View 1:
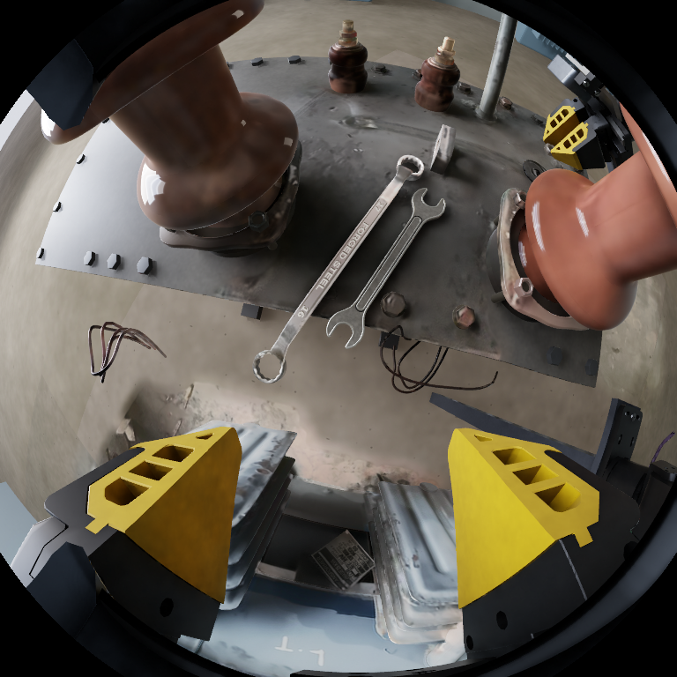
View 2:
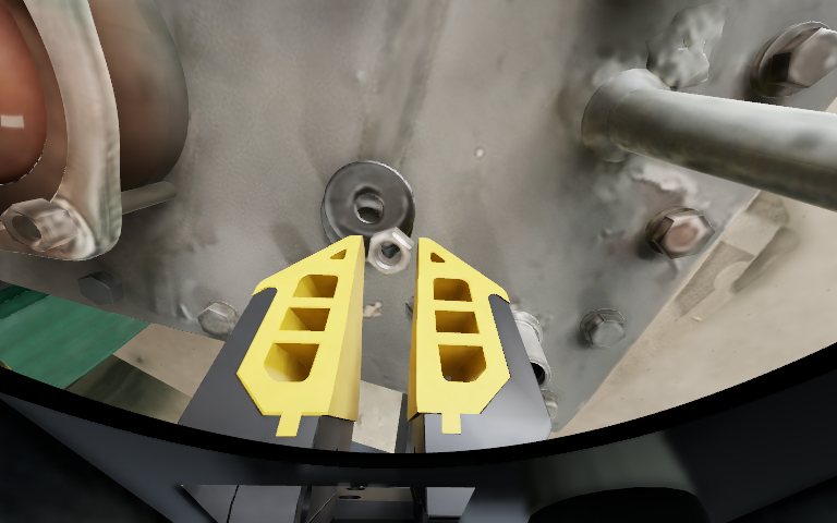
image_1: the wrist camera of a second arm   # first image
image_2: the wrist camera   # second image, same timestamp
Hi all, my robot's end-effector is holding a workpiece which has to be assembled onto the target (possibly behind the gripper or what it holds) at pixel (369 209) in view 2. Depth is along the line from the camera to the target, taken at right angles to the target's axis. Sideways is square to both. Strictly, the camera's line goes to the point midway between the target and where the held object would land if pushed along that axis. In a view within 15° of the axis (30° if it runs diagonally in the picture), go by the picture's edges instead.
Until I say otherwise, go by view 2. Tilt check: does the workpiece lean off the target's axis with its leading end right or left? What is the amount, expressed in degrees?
3° right
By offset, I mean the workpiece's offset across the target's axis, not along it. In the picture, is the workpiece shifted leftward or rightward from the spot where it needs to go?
It's shifted rightward.
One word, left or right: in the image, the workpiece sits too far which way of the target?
right
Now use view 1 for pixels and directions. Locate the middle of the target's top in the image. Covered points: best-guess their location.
[537, 173]
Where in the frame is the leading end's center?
[548, 151]
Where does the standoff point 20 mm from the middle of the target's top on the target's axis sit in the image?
[545, 164]
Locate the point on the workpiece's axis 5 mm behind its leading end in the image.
[550, 149]
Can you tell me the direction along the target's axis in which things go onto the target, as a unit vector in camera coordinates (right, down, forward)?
[0.03, 0.06, 1.00]
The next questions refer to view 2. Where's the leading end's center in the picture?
[392, 248]
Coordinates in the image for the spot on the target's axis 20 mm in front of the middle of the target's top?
[358, 223]
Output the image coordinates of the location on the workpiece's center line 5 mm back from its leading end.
[390, 252]
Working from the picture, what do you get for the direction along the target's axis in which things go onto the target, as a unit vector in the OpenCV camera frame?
[0.07, -0.44, 0.89]
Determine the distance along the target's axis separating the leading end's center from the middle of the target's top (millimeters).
31
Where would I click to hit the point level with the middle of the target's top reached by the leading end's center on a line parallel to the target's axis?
[402, 221]
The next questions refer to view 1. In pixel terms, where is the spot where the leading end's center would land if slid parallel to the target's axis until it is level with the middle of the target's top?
[536, 164]
